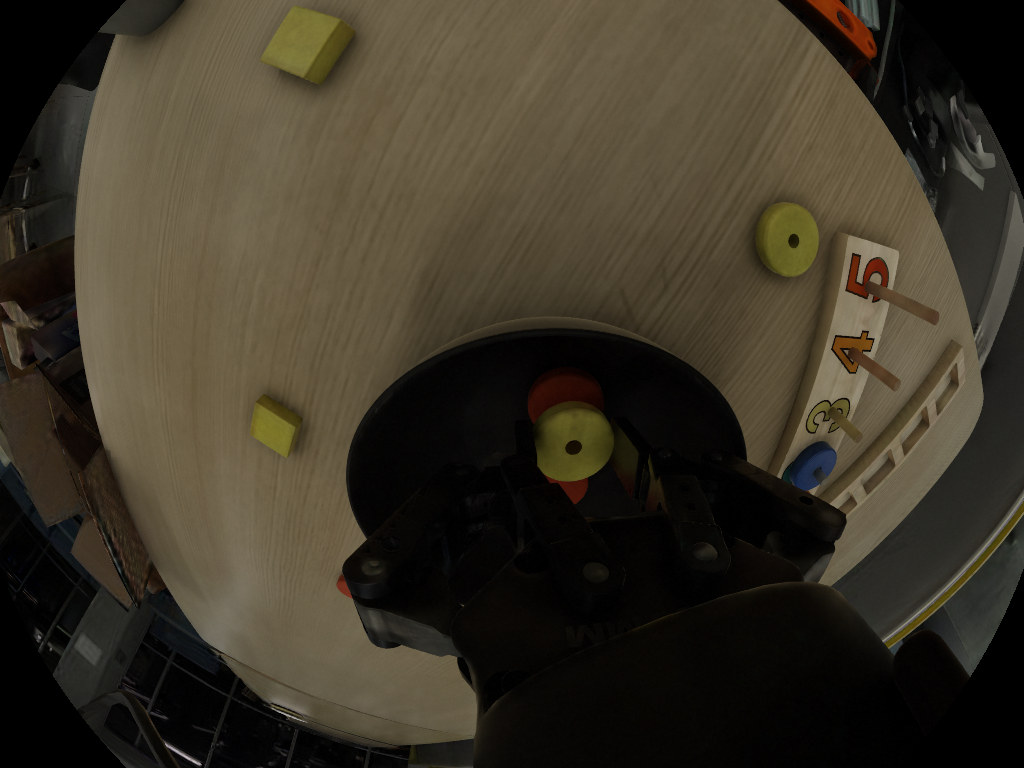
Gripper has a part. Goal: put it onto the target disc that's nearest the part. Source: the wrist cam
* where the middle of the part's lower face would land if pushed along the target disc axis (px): [567, 420]

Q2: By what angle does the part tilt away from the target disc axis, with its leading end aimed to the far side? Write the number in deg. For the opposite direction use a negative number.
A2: 7

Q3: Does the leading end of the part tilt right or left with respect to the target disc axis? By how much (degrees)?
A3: left, 6 degrees

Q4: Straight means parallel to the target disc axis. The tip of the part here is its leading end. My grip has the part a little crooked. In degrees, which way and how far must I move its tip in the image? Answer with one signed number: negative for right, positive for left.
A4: -6°
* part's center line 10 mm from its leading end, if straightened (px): [571, 450]
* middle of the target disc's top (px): [566, 409]
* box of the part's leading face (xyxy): [529, 399, 608, 470]
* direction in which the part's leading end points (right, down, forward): [-0.04, -0.35, 0.93]

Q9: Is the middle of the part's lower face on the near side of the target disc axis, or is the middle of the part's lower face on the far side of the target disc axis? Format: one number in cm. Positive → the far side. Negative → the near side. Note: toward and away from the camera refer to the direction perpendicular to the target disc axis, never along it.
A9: 0.7

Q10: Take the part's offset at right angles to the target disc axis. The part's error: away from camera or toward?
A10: Away from the camera.
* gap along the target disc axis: 1.3 cm
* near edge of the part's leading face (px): [563, 400]
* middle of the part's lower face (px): [569, 437]
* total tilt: 9 degrees
